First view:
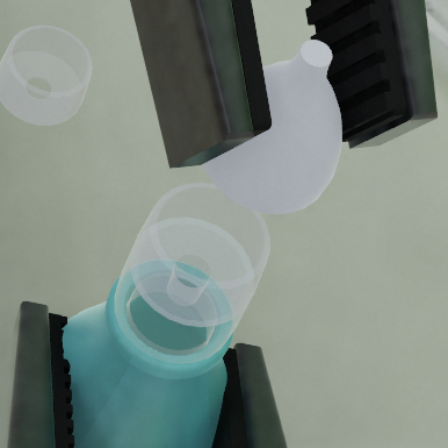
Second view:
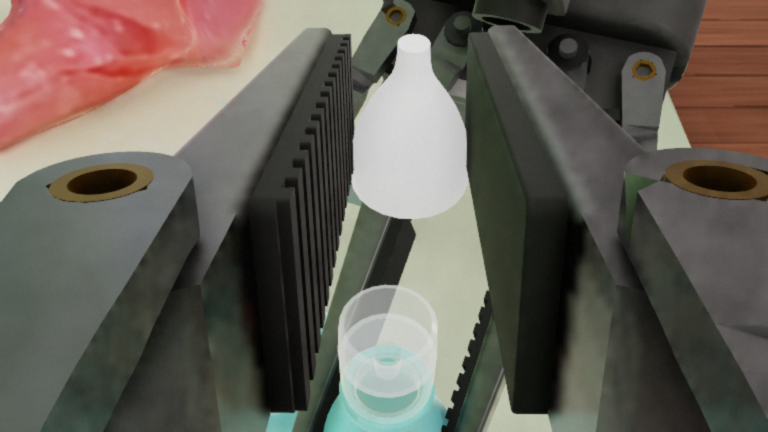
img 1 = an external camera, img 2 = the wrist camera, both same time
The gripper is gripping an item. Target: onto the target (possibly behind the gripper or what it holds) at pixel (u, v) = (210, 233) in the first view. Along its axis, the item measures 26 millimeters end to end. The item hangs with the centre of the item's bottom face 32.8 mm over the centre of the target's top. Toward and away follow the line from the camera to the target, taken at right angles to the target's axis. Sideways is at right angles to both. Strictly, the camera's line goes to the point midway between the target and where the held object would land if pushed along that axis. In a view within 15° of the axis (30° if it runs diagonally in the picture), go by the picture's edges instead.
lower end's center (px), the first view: (265, 157)
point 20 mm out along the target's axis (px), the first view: (246, 162)
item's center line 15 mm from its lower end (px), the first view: (293, 98)
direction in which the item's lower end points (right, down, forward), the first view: [-0.28, 0.56, 0.78]
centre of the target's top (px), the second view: (388, 323)
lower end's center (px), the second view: (409, 176)
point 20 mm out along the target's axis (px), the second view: (388, 257)
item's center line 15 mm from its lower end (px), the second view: (412, 105)
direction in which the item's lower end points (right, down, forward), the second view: [0.00, 0.67, 0.74]
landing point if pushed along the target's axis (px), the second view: (405, 293)
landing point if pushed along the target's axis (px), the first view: (204, 276)
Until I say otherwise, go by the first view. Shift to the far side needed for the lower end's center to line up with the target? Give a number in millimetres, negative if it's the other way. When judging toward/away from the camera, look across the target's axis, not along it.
7.6
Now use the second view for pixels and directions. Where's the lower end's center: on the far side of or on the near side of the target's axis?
far side
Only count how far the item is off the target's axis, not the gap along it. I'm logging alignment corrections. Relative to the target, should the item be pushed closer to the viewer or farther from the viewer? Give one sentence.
It should be pushed closer to the viewer.
